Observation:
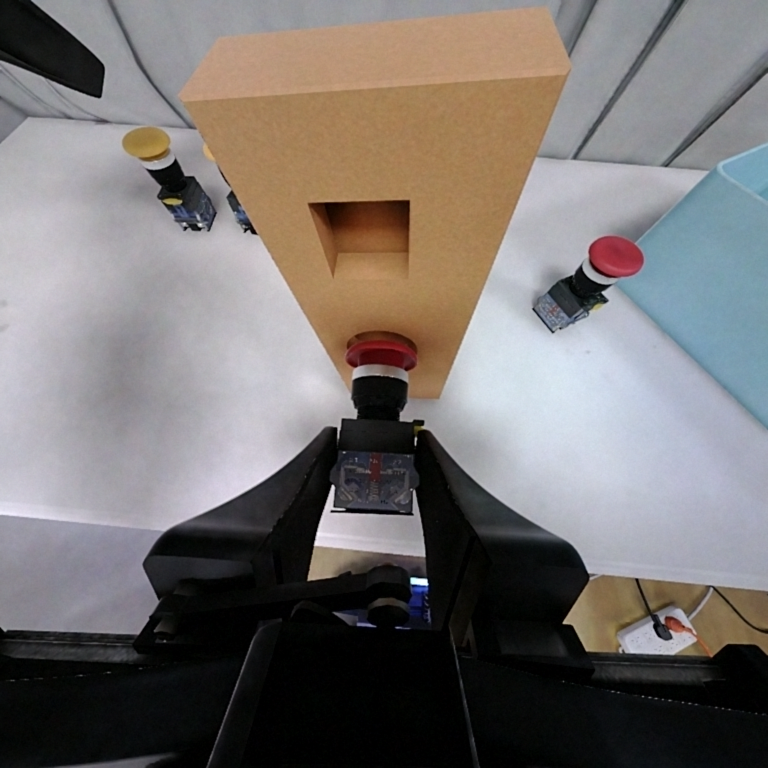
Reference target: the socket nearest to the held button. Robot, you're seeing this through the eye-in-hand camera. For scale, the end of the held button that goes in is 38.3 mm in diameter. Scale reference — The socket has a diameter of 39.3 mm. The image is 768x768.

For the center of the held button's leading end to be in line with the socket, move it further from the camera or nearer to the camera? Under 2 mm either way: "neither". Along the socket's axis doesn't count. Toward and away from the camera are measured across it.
Further
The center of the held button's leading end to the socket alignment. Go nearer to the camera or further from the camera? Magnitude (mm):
Further, 5.2 mm
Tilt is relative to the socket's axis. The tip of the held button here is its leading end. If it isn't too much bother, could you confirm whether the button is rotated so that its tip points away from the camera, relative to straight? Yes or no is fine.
No
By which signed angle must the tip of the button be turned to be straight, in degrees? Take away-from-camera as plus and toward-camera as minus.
+5°
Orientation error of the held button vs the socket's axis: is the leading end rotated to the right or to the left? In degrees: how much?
Left, 1°
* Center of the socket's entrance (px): (382, 350)
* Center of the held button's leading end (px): (381, 352)
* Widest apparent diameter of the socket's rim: 71 px
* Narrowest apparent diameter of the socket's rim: 35 px
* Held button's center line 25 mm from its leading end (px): (379, 397)
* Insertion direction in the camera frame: [0.07, -0.93, 0.37]
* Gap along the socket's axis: 3.9 mm
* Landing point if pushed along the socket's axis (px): (382, 345)
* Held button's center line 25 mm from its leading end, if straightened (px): (378, 396)
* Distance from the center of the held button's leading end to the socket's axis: 5.2 mm
